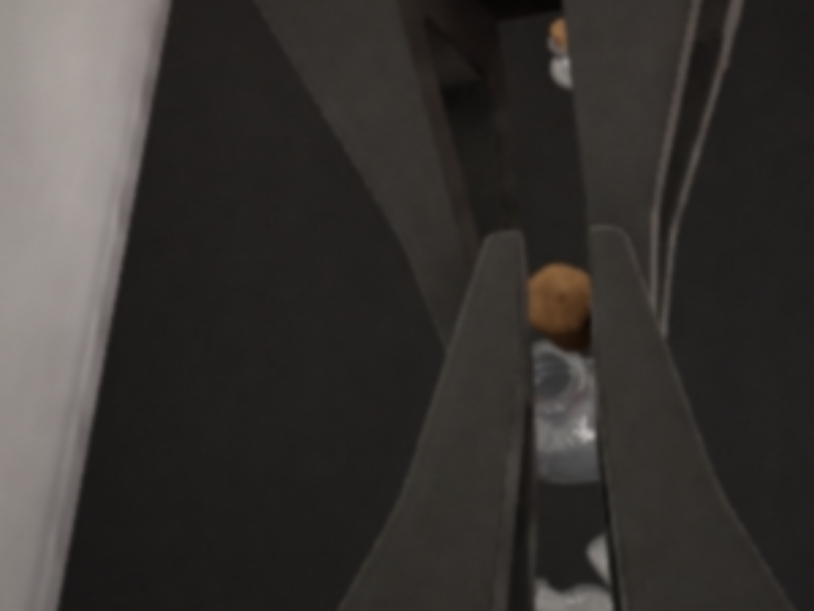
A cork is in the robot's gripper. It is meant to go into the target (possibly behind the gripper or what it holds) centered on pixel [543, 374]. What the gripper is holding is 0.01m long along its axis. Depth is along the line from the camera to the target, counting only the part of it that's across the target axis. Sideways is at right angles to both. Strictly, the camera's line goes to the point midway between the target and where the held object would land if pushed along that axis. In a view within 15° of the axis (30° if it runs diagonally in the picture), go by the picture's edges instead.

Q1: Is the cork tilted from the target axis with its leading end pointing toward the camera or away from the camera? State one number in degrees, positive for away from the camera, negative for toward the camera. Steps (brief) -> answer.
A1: If it were straight, the cork would be seen about 31° from end-on
It's seen about 24° from end-on
Its top leans 31 - 24 = 7° toward the camera, so its leading end points away from the camera
Answer: 7

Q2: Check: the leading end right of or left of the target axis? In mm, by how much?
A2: right, 5.6 mm

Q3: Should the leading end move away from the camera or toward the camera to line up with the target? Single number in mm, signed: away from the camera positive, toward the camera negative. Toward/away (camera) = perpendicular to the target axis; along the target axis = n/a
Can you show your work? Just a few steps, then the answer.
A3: Leading end at (576, 332), target at (543, 374)
Gap along the axis ≈ 19.2 mm
Pushed straight in, it lands at (608, 405)
Its miss has a component of 55.5 px toward the camera
Scale that way ≈ 7.05 px/mm
Offset = 55.5 / 7.05 = 7.9 mm
Answer: 7.9

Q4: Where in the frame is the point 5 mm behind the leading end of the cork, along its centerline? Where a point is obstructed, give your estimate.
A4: (566, 315)

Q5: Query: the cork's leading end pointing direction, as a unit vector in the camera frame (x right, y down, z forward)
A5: [0.23, 0.32, 0.92]

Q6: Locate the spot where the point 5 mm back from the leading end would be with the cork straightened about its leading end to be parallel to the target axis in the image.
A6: (566, 309)
